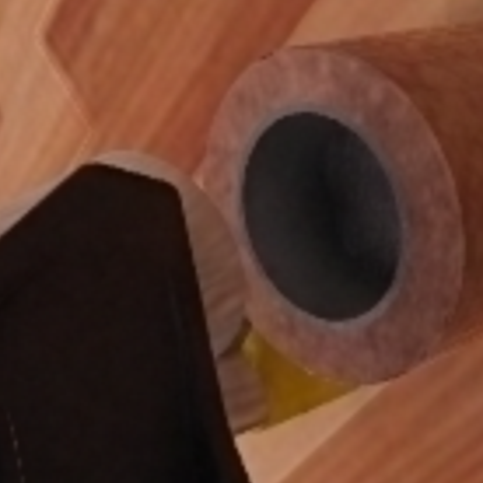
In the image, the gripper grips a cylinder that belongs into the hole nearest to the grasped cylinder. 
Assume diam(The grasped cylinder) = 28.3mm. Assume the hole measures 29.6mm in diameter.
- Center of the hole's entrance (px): (315, 216)
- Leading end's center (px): (152, 258)
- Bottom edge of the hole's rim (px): (347, 320)
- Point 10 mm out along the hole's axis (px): (265, 231)
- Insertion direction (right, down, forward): [0.78, -0.14, 0.61]
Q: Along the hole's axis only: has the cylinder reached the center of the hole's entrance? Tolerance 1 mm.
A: No
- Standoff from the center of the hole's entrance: 0.0298 m
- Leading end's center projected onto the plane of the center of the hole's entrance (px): (317, 211)
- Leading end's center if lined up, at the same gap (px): (150, 264)
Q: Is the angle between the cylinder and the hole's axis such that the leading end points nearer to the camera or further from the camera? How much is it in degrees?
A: 7.7 degrees further
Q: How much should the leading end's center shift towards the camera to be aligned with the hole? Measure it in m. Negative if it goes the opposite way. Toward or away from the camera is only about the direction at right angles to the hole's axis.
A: -0.0007
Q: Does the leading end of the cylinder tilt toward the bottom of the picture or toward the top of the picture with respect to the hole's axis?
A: Up
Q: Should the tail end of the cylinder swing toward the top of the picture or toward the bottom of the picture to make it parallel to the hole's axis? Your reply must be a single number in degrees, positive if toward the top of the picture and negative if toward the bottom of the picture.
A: 11.9
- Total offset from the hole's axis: 0.0010 m
